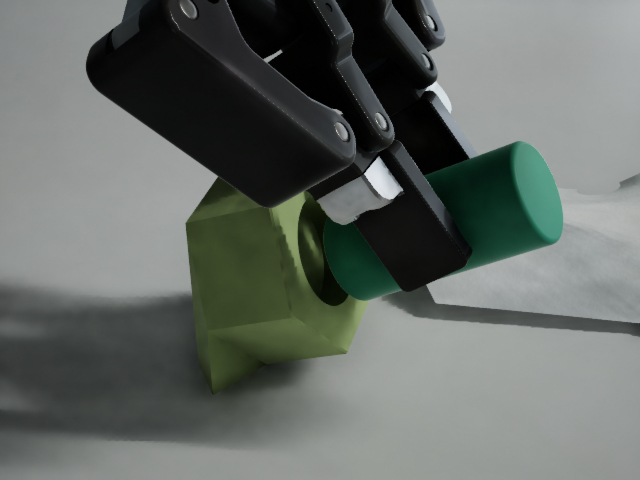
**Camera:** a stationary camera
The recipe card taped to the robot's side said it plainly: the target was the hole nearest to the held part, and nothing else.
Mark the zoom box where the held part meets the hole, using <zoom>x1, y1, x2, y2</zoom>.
<zoom>260, 70, 640, 450</zoom>
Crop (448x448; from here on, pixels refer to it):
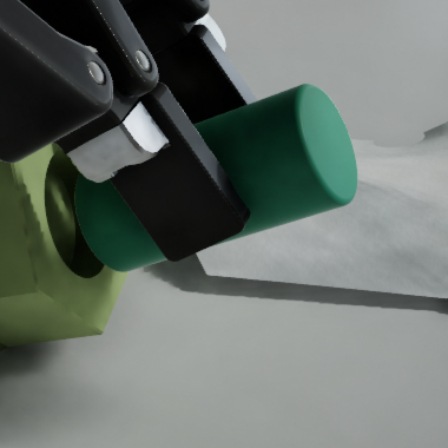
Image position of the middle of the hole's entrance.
(79, 211)
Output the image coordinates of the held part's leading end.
(107, 217)
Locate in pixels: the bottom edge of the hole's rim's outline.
(91, 277)
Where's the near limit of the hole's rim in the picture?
(46, 217)
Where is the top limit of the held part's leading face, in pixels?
(90, 162)
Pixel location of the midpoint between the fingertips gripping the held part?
(229, 203)
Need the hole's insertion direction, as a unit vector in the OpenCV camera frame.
[-0.86, 0.17, 0.48]
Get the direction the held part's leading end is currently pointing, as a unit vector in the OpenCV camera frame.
[-0.80, 0.28, 0.54]
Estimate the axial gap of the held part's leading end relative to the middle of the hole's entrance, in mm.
4.8 mm
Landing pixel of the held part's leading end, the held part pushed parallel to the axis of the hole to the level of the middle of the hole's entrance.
(90, 220)
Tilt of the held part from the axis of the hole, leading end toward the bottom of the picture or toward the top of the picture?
Down
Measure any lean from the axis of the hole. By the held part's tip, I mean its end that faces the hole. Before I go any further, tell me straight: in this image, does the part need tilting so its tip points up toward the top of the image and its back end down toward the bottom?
Yes
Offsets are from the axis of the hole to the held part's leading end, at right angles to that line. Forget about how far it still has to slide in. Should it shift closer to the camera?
Yes
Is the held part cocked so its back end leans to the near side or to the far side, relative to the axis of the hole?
Near side
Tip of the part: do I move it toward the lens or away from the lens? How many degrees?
Toward the lens, 4°
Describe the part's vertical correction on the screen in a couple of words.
Move it up
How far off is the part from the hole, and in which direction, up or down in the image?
2.7 mm down
